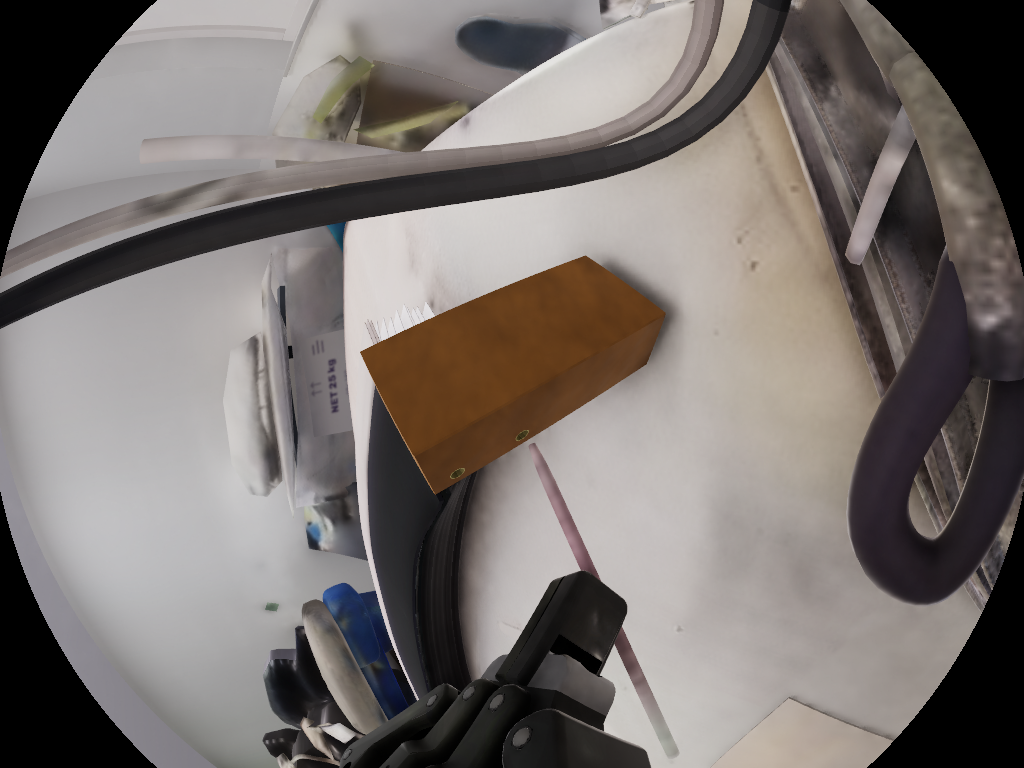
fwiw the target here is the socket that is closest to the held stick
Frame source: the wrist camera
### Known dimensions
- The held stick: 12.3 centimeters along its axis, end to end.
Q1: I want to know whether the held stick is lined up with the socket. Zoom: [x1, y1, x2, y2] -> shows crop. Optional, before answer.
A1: [480, 400, 590, 510]
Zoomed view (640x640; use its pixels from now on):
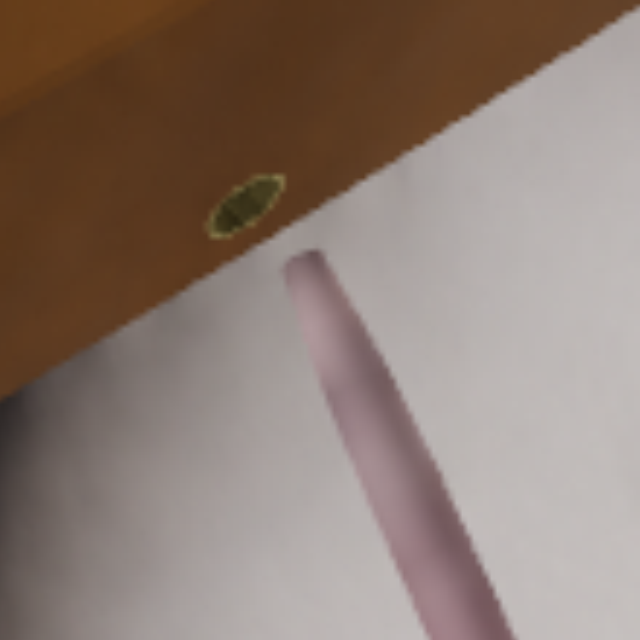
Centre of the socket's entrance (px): [245, 206]
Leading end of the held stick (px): [301, 260]
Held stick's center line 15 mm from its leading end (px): [405, 492]
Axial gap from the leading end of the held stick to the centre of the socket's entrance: 5 mm
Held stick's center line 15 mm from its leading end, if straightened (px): [460, 454]
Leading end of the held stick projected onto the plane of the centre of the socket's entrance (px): [251, 198]

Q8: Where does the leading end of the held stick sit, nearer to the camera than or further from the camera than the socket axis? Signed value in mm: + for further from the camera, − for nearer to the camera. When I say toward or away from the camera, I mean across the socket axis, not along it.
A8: 0

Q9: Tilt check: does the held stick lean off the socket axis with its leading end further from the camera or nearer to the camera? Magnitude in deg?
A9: 3 degrees nearer
